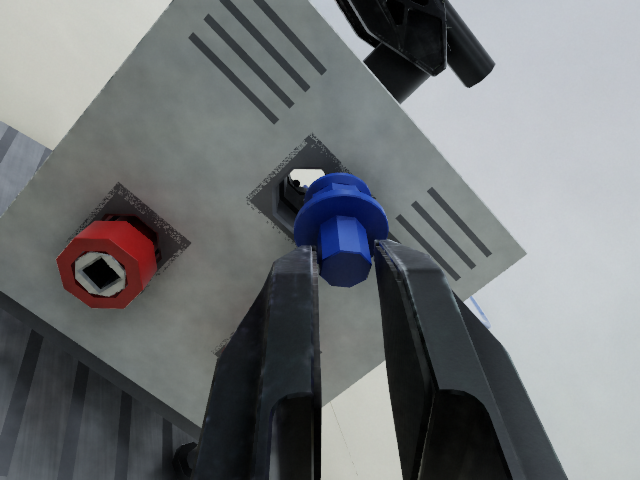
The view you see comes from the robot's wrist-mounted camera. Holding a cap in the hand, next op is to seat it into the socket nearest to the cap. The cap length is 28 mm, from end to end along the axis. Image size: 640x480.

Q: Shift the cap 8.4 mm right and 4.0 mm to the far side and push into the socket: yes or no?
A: No. That move goes the wrong way. Swing the cap's back end 16.8° to the near side, pivoting on its leading end. Move the cap 8.4 mm left and 4.0 mm to the far side. Then guide it straight in.
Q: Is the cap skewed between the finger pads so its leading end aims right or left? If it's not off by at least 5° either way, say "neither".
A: neither
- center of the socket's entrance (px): [307, 200]
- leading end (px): [337, 197]
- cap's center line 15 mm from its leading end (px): [341, 233]
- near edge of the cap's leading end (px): [336, 169]
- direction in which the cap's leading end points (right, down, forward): [-0.04, -0.65, 0.76]
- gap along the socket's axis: 10.4 mm
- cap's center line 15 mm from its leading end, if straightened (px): [340, 217]
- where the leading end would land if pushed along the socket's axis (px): [335, 186]
